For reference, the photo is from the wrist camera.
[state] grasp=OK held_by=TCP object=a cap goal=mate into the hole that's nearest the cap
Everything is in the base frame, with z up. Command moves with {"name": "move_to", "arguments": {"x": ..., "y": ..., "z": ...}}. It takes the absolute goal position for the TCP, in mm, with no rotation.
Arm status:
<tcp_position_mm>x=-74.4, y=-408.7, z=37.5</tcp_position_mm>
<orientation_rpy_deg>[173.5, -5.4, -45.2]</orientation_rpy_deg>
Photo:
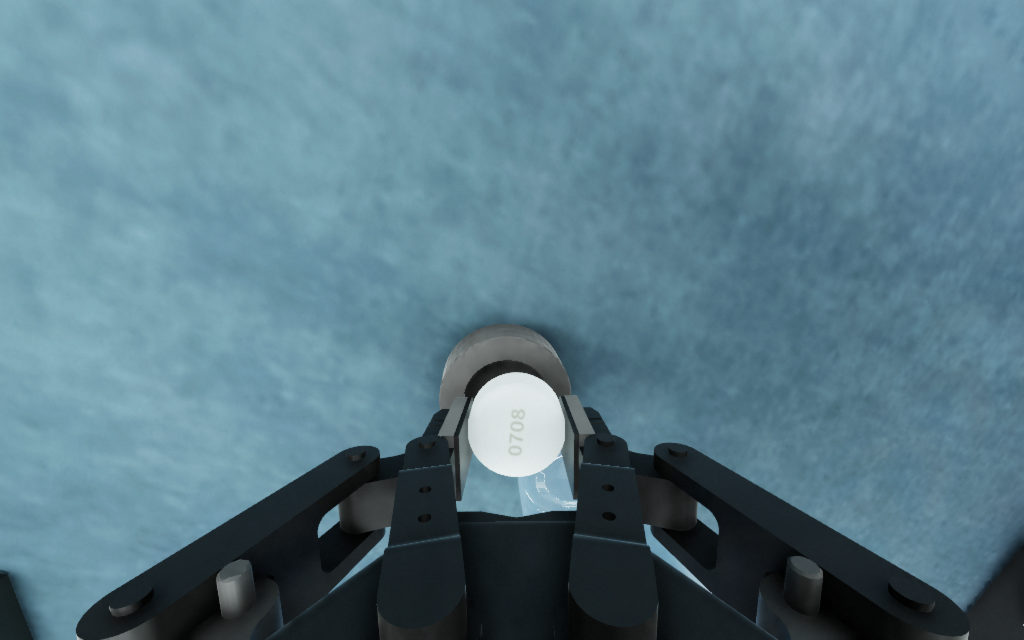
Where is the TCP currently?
x=-74.4, y=-408.7, z=37.5

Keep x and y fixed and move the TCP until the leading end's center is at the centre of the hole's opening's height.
{"name": "move_to", "arguments": {"x": -74.4, "y": -408.7, "z": 24.5}}
